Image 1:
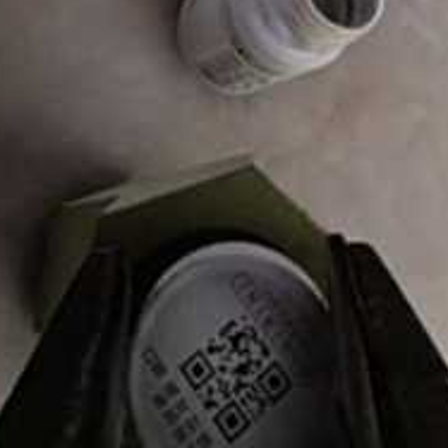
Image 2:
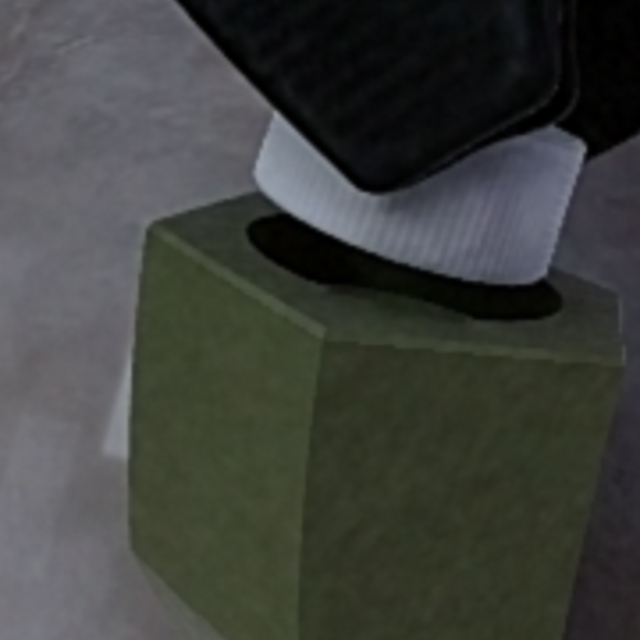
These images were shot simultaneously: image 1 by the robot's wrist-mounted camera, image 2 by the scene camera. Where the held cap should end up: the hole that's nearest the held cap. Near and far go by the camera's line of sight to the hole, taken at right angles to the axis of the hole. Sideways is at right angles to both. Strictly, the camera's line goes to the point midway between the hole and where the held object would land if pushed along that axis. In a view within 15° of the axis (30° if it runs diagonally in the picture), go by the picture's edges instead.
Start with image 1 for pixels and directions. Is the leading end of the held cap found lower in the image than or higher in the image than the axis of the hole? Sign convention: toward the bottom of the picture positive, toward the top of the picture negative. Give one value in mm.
0.2
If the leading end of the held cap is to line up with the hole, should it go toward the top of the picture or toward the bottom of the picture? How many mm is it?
Up, 0.2 mm
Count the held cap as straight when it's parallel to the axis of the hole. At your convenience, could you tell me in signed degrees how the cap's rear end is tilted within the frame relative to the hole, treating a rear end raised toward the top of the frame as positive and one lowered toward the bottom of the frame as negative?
+5°
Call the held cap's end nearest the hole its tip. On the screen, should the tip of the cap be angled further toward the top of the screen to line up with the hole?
Yes
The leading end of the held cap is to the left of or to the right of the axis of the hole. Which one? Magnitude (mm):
Right, 2.3 mm
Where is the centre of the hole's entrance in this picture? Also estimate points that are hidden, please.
(219, 345)
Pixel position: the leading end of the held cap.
(236, 356)
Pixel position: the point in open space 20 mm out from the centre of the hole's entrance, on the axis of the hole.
(217, 400)
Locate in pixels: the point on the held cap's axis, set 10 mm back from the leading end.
(236, 373)
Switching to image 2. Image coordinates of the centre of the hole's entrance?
(406, 261)
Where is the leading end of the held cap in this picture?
(400, 220)
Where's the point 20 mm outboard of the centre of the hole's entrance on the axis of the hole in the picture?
(469, 28)
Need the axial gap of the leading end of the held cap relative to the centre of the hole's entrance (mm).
3.6 mm
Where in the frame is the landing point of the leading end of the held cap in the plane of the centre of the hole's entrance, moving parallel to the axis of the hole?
(390, 262)
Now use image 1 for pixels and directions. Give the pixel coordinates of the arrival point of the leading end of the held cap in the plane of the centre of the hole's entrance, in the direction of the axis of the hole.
(236, 348)
